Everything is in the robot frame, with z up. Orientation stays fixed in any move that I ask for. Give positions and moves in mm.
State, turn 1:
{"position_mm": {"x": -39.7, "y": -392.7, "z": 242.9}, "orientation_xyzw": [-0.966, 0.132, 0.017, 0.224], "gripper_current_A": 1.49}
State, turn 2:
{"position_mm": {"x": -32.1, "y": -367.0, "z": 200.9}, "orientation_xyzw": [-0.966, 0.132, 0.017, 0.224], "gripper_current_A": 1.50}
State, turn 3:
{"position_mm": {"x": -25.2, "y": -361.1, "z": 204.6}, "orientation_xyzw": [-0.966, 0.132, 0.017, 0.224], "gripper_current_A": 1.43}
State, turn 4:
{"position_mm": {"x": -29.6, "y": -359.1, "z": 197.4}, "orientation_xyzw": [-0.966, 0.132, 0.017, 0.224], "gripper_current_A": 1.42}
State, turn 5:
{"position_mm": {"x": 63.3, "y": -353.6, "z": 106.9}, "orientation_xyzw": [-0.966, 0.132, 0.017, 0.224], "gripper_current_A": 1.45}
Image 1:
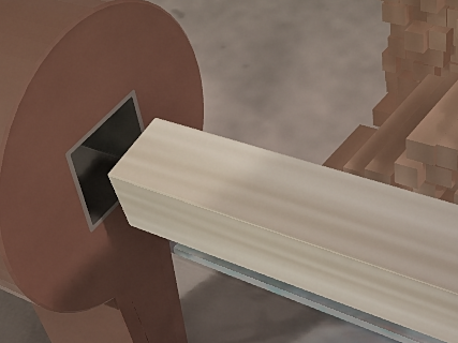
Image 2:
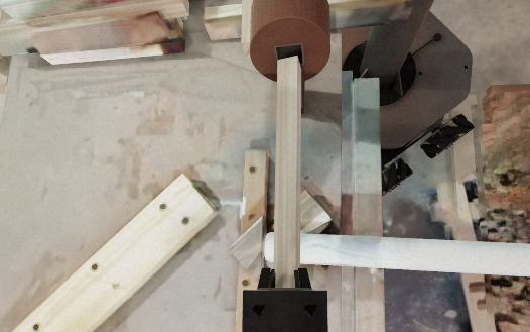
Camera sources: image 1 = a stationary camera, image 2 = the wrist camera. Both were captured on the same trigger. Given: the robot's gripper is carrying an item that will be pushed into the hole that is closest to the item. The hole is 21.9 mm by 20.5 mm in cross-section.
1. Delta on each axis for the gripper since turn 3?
{"x": 88.5, "y": 7.5, "z": -97.7}

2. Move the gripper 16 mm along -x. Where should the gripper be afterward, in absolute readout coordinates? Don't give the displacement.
{"x": 47.3, "y": -353.6, "z": 106.9}
